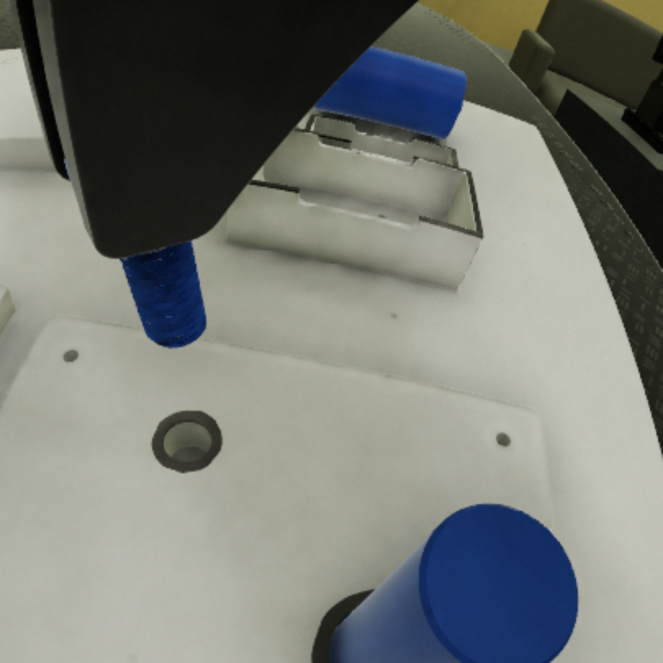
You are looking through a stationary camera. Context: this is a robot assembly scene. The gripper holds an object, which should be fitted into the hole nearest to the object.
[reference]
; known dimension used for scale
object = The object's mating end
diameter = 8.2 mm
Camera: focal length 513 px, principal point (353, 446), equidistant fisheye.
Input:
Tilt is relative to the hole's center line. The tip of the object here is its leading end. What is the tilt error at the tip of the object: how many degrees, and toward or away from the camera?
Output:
2.6° away from the camera
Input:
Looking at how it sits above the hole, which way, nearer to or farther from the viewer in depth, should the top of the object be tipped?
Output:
Away from the viewer
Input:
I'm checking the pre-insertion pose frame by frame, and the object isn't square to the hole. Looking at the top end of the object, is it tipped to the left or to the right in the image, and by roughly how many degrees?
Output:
To the left, about 7.7°
